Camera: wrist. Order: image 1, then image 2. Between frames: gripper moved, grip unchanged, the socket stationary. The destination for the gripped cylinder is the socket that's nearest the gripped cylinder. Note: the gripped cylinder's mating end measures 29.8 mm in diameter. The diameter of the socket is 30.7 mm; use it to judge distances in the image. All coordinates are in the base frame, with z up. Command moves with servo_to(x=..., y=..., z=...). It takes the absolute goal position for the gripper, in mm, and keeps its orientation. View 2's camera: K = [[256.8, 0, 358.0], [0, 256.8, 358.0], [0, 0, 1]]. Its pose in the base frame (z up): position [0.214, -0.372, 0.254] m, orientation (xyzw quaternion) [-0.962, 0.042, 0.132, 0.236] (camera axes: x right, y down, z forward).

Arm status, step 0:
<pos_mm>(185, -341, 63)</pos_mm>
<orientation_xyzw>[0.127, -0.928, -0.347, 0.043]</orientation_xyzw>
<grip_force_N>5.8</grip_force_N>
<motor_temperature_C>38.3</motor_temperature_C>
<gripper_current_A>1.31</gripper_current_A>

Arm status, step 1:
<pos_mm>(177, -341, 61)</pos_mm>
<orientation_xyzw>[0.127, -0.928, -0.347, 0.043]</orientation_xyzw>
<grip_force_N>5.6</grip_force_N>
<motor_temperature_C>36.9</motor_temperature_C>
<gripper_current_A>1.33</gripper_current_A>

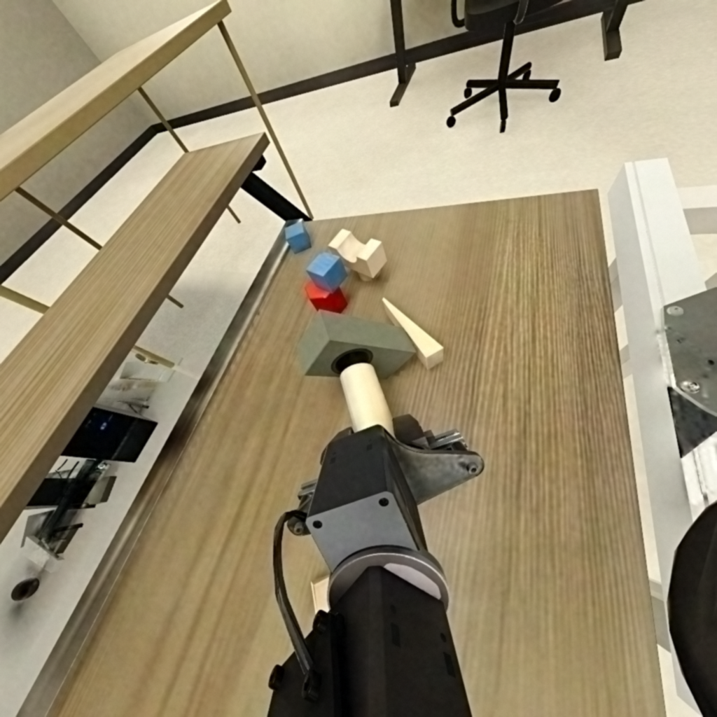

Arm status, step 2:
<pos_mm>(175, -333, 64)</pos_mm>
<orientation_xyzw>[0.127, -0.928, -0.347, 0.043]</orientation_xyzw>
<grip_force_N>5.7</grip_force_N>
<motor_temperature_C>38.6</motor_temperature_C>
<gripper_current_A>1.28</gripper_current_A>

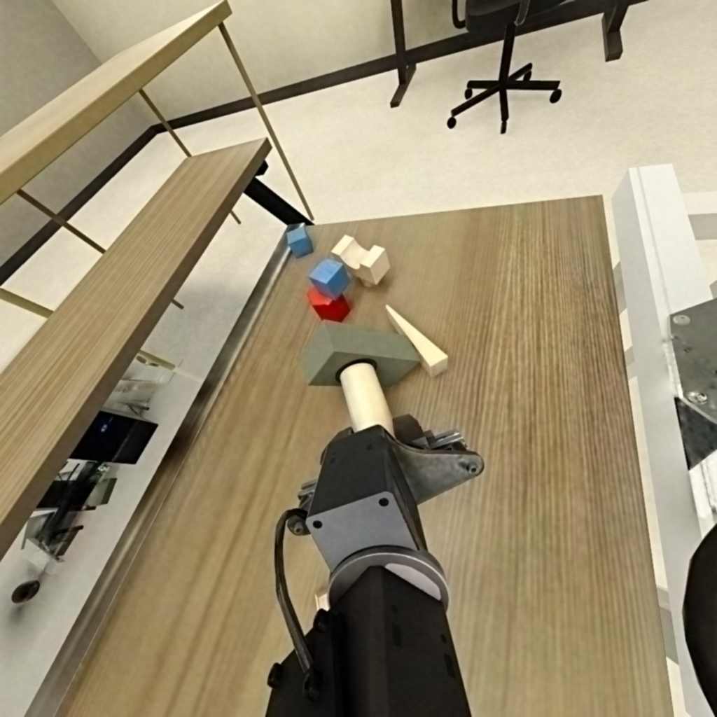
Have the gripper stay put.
servo_to(x=175, y=-333, z=64)
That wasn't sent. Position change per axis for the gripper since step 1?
(-2, 8, 3)
